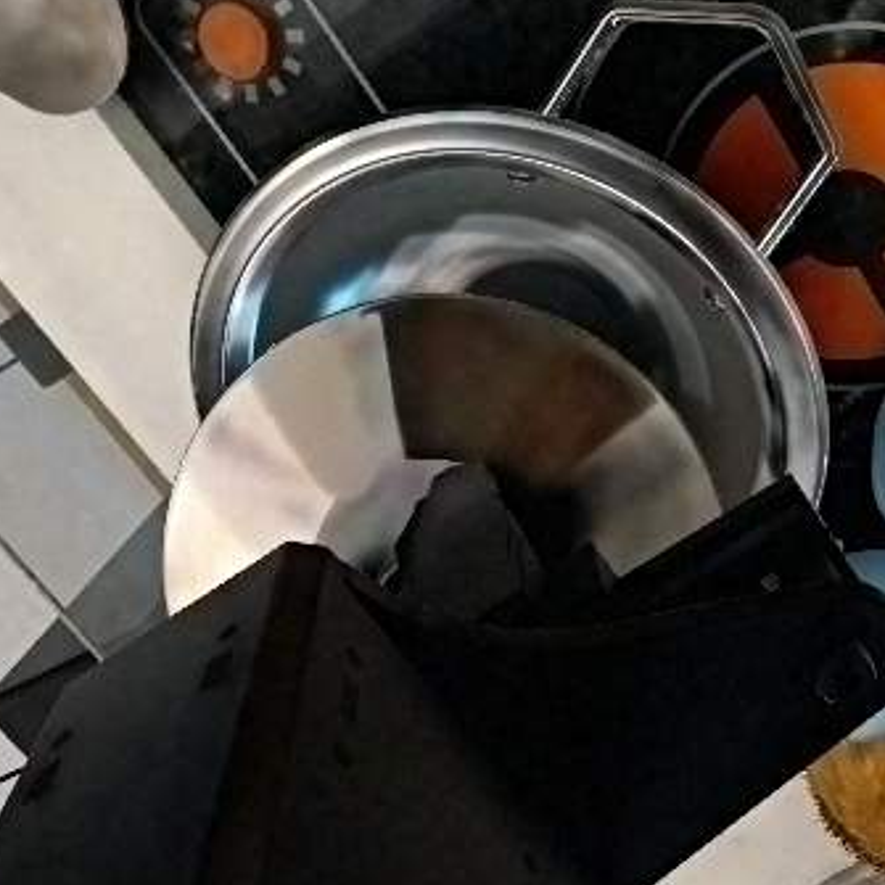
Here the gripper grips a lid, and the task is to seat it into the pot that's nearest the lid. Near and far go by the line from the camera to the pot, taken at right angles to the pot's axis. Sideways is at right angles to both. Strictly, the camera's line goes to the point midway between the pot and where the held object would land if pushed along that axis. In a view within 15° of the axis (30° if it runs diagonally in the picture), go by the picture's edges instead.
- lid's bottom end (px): (444, 580)
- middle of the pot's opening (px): (493, 430)
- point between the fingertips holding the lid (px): (432, 579)
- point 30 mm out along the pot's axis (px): (434, 540)
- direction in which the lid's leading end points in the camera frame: [0.06, -0.14, 0.99]
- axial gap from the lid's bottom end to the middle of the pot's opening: 24 mm
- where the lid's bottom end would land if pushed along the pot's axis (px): (490, 488)
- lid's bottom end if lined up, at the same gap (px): (446, 517)

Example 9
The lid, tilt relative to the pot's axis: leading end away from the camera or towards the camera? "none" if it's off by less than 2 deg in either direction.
away

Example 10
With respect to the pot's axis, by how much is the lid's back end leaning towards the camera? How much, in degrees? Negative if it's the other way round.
23.4

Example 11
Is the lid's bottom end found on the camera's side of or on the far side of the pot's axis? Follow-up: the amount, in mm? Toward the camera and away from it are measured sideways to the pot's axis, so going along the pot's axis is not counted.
far side, 10 mm

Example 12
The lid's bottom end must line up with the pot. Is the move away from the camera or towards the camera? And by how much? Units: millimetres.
towards, 10 mm
